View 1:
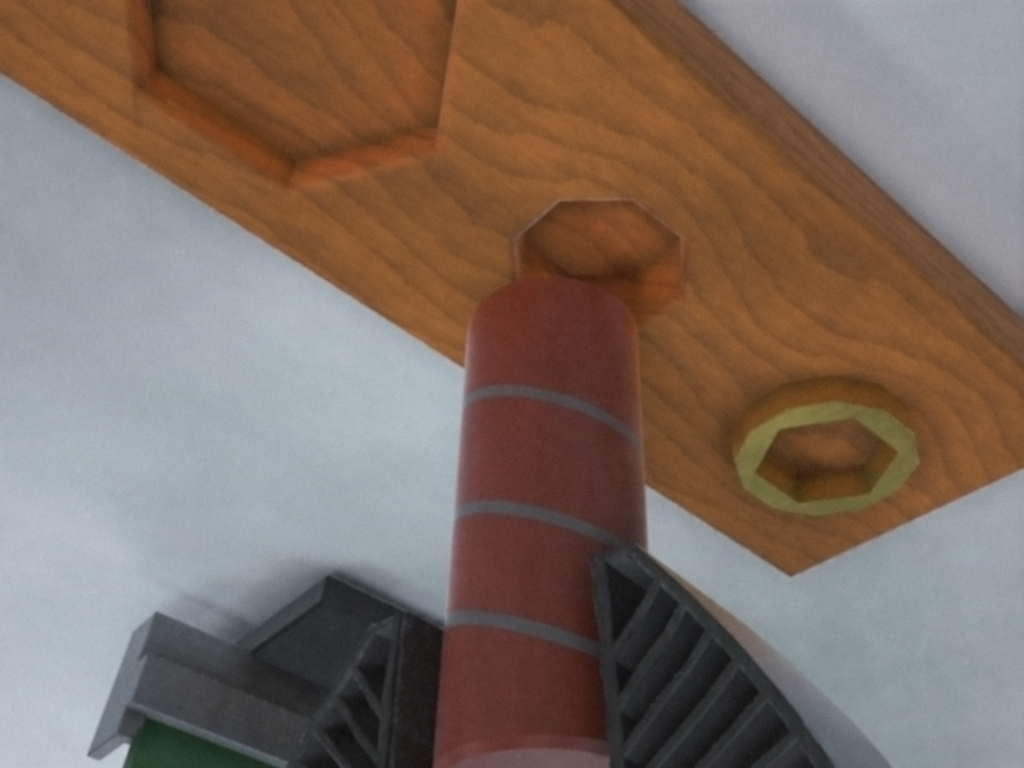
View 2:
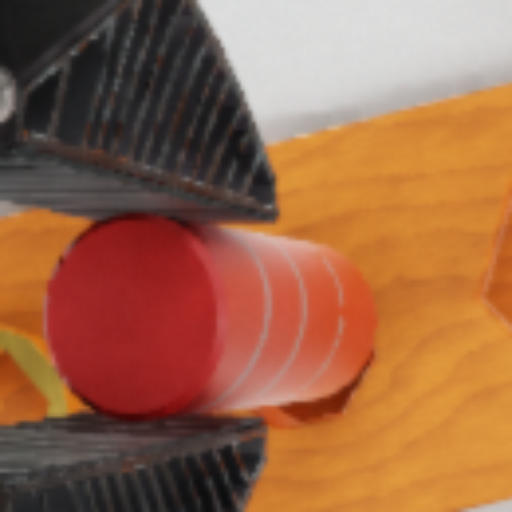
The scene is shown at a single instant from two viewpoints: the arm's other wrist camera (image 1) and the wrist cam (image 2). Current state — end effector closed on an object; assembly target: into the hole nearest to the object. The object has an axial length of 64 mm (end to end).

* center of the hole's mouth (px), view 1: [598, 271]
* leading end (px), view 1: [552, 331]
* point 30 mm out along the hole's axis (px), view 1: [590, 416]
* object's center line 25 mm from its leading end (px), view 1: [550, 477]
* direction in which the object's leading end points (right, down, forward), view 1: [0.03, -0.78, 0.63]
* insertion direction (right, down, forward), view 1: [0.09, -0.73, 0.68]
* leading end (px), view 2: [303, 321]
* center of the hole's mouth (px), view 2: [292, 343]
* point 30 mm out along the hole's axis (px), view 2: [245, 344]
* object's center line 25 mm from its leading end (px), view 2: [246, 319]
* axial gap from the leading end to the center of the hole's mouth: 17 mm
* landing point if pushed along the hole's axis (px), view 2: [326, 322]
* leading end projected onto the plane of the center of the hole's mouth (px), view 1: [558, 256]
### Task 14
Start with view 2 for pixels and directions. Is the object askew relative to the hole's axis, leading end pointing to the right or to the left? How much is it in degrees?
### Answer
5 degrees right
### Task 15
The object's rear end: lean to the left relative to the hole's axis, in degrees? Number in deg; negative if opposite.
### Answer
5
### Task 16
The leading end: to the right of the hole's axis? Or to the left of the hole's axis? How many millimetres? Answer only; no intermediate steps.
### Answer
6 mm right
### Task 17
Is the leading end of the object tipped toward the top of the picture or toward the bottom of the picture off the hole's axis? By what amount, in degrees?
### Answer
0 degrees
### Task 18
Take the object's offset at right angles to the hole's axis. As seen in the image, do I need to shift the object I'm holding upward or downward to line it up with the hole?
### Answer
downward
